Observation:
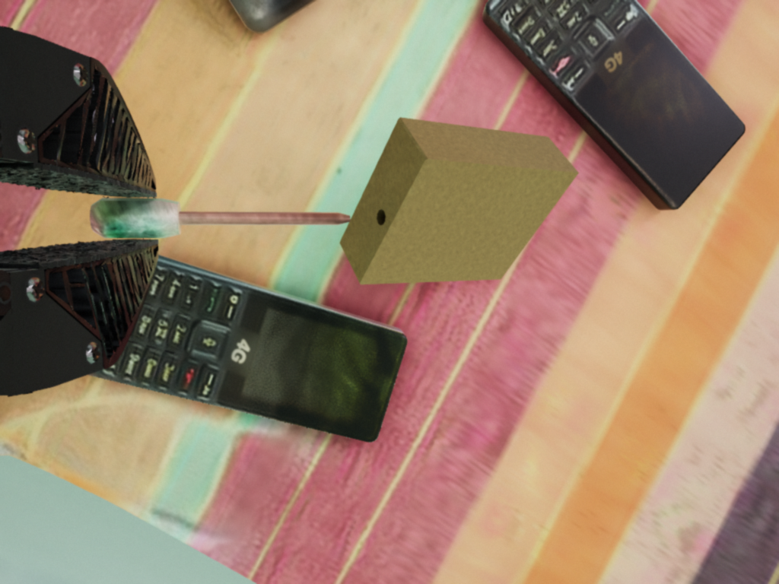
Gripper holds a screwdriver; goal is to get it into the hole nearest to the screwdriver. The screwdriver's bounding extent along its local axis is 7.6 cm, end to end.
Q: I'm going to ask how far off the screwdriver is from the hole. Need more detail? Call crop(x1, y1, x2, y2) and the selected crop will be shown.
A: crop(270, 140, 420, 290)
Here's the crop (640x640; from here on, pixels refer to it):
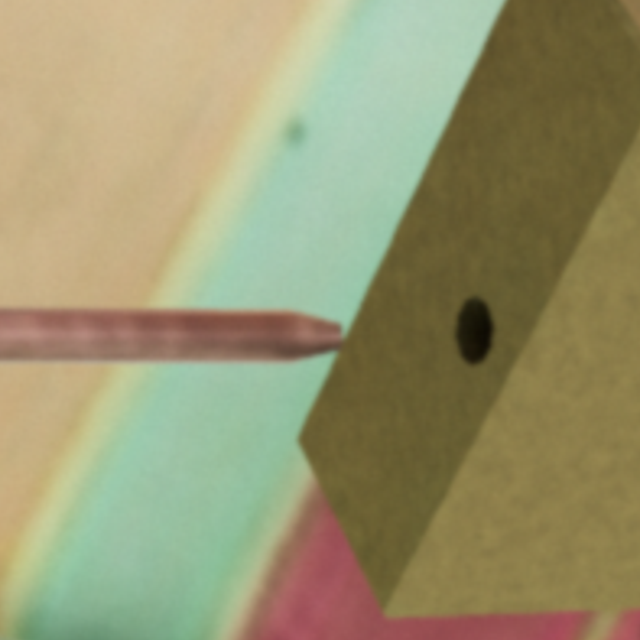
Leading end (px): (341, 336)
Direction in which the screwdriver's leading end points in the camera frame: [0.98, -0.02, 0.19]

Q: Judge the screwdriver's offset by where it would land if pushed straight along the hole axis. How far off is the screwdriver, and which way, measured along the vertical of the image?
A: 0.7 mm toward the bottom

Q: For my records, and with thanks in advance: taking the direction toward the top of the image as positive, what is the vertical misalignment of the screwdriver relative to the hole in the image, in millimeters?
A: -0.7 mm

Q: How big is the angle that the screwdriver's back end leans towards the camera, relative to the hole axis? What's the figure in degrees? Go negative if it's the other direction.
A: -22

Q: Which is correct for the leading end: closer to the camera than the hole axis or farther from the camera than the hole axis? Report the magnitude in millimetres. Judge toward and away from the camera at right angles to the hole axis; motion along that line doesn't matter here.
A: 7.9 mm farther

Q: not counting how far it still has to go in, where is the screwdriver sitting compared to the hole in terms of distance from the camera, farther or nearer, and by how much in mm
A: farther, 7.9 mm
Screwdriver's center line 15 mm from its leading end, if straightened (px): (157, 331)
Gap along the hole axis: 6.6 mm
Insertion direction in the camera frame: [0.83, -0.04, 0.55]
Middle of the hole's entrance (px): (474, 330)
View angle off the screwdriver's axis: 82°
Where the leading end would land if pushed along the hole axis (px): (417, 338)
